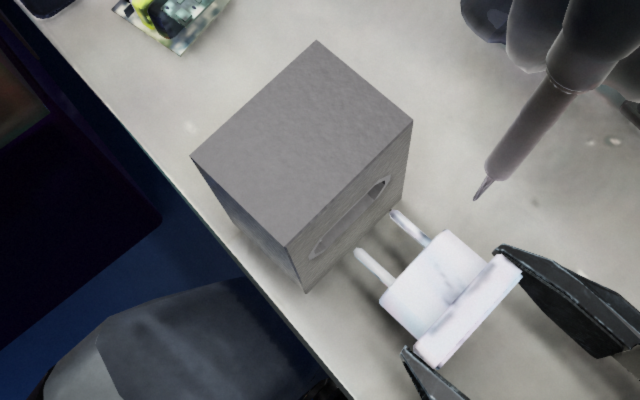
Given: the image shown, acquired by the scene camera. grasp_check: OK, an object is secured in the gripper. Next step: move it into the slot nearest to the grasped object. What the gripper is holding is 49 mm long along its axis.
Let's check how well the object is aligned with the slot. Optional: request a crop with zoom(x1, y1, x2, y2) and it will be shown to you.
zoom(270, 100, 570, 400)
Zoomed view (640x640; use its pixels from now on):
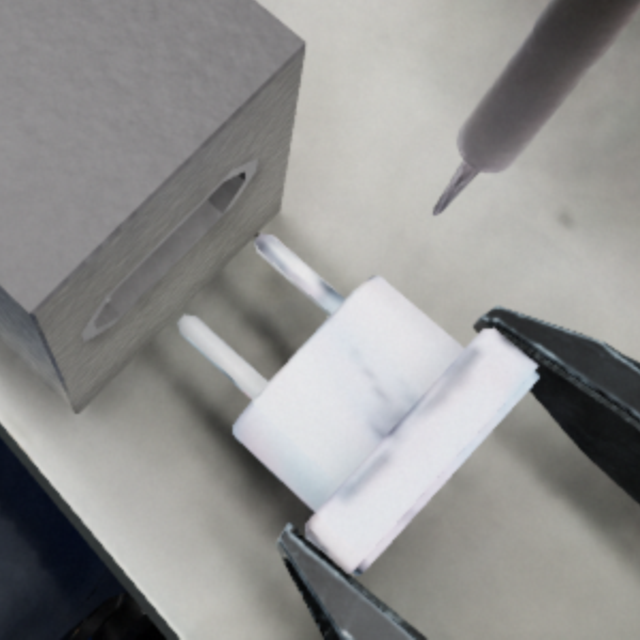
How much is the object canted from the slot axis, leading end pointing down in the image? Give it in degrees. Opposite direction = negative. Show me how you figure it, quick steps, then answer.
Leading end at [220, 278]
30 mm back along its center line: [355, 400]
If it were straight, that would be at [354, 400]
The difference has a component of 1.0 px up in the image
At about 6.16 px/mm, that's 1.0 / 6.16 = 0.2 mm
Its rear end leans asin(0.2 / 30) = 0° that way
=> 0
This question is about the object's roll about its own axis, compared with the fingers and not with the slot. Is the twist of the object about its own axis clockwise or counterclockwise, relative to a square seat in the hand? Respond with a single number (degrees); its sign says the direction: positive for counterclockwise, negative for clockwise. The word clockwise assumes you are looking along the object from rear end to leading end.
8
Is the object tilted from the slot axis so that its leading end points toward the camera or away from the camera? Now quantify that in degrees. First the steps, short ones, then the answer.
If it were straight, the object would be seen about 79° from end-on
It's seen about 80° from end-on
Its rear end leans 80 - 79 = 1° away from the camera, so its leading end points toward the camera
=> 1 degree toward
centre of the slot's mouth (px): [171, 249]
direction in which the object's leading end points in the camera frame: [-0.71, -0.65, 0.27]
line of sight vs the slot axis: 77 degrees
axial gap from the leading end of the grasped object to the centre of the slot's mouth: 9.4 mm
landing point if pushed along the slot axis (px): [179, 241]
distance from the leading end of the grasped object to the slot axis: 2.0 mm
